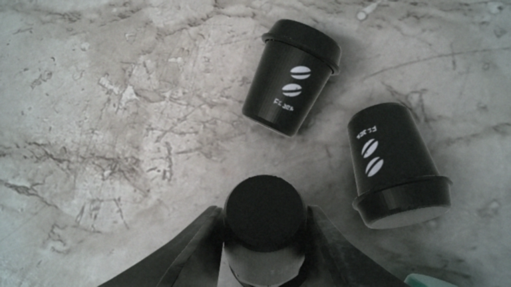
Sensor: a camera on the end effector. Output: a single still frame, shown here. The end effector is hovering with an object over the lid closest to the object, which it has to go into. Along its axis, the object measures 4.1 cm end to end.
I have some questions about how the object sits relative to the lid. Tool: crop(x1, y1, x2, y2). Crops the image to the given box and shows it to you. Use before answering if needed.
crop(200, 127, 360, 287)
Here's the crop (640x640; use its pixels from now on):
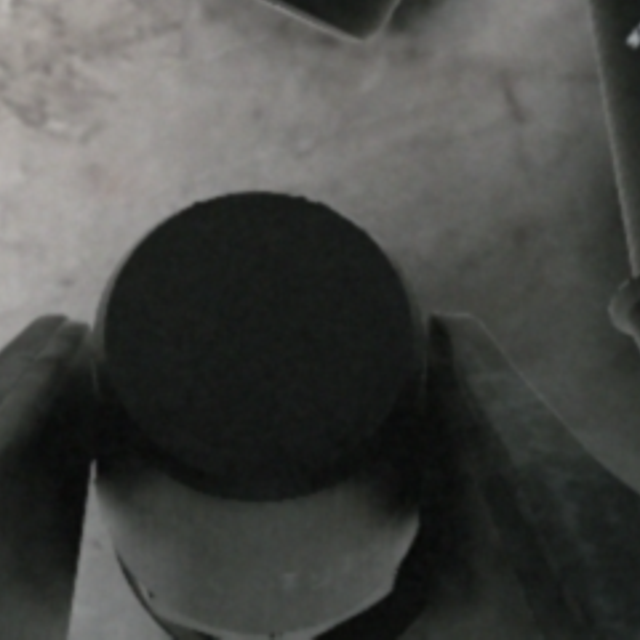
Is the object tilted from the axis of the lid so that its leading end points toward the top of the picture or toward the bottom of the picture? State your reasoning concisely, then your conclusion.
Leading end at (261, 489)
30 mm back along its center line: (259, 377)
If it were straight, that would be at (194, 493)
The difference has a component of 116.4 px toward the top of the picture
At about 12.68 px/mm, that's 116.4 / 12.68 = 9.2 mm
Its back end leans asin(9.2 / 30) = 18° that way, so its leading end points toward the bottom of the picture
So: down
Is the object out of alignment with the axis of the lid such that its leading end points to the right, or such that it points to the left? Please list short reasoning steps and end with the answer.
Leading end at (261, 489)
30 mm back along its center line: (259, 377)
If it were straight, that would be at (194, 493)
The difference has a component of 59.8 px to the right
At about 12.18 px/mm, that's 59.8 / 12.18 = 4.9 mm
Its back end leans asin(4.9 / 30) = 9° that way, so its leading end points to the left
So: left
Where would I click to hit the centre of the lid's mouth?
(278, 489)
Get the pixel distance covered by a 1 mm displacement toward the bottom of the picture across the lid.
10.2
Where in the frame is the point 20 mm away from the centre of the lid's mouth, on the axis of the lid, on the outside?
(241, 491)
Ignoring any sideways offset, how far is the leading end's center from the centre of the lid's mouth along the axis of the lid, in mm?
Unclear when looking along the axis: about 0 to 18 mm. A look from the side would settle it.
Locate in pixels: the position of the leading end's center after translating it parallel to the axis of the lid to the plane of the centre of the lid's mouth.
(272, 489)
